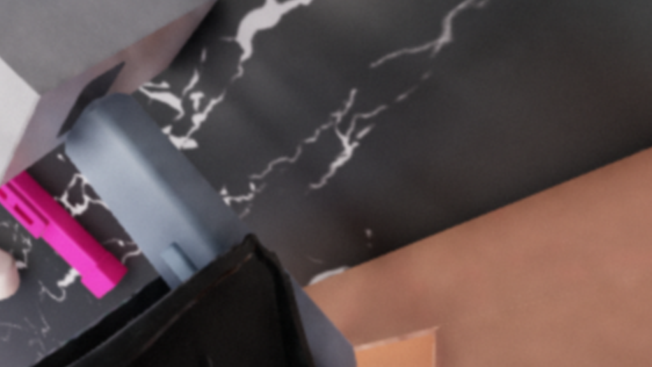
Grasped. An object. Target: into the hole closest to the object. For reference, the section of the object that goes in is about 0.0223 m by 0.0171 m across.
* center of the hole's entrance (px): (90, 100)
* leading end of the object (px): (91, 115)
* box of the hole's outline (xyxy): [52, 57, 128, 142]
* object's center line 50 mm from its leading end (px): (205, 252)
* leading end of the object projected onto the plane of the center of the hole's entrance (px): (89, 113)

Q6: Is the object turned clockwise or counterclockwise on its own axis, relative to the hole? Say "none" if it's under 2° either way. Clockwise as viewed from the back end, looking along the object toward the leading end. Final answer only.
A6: clockwise

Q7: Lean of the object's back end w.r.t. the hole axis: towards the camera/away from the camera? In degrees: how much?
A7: towards, 7°

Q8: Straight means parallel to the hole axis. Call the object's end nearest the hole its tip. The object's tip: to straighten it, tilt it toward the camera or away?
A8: Toward, by 7°.

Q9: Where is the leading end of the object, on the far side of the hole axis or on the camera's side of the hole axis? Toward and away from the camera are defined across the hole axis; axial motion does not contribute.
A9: far side

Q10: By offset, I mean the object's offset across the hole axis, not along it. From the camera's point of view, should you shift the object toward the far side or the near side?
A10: The near side

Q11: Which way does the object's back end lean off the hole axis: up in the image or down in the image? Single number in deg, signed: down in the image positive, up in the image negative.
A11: 6

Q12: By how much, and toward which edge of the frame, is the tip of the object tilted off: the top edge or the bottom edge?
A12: 6° toward the top edge

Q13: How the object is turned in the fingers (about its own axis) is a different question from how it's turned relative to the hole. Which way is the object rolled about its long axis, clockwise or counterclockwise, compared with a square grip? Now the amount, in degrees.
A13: clockwise, 2°
